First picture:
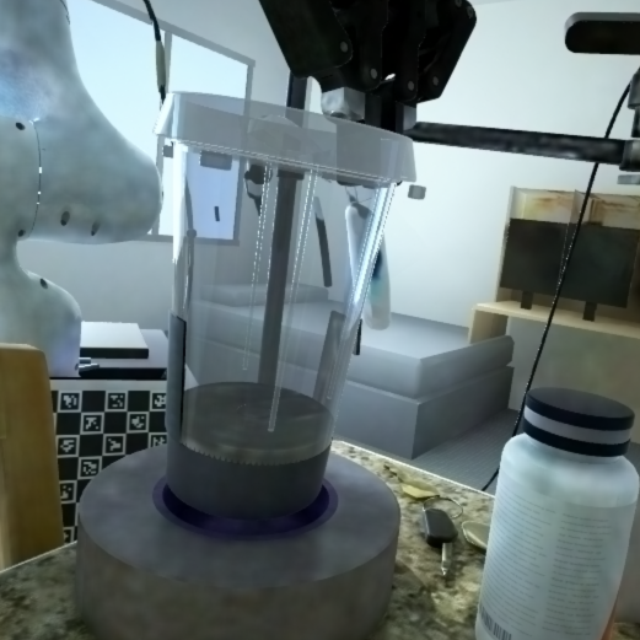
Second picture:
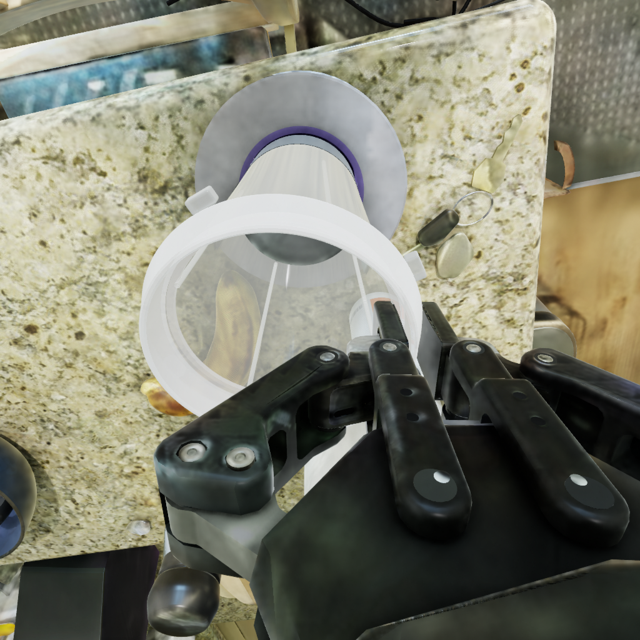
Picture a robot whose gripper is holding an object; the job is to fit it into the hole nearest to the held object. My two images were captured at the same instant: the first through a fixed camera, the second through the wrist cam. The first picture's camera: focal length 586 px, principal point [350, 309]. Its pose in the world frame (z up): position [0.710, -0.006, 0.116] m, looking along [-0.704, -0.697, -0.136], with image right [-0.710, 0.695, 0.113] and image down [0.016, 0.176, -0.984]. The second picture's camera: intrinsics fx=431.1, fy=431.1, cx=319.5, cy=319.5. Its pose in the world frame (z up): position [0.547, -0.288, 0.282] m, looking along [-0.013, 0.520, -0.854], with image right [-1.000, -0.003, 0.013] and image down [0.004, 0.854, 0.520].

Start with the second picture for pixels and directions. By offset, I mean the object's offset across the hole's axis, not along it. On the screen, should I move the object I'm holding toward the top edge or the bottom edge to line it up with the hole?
bottom
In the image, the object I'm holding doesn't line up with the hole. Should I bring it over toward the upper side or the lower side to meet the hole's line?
lower
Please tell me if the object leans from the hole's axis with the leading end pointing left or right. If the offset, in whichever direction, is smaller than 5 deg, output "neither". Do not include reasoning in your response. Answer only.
neither
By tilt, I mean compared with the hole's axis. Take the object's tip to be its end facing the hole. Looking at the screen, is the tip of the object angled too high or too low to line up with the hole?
Too high
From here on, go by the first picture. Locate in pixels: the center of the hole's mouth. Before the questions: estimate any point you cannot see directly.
[248, 492]
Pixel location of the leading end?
[245, 476]
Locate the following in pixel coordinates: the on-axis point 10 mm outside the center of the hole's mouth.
[250, 471]
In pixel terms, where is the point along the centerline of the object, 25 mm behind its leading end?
[252, 426]
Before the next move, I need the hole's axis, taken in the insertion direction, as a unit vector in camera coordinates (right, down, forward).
[-0.11, 0.98, 0.14]
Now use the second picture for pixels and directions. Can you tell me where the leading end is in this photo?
[301, 191]
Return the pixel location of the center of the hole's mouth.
[301, 193]
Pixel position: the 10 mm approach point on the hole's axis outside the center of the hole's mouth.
[301, 197]
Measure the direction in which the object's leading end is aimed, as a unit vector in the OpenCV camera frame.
[0.01, -0.60, 0.80]
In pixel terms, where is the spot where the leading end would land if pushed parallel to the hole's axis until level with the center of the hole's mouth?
[301, 189]
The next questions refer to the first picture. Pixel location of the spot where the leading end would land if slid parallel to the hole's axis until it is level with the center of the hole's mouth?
[244, 489]
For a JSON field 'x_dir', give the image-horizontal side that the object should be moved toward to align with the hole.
right
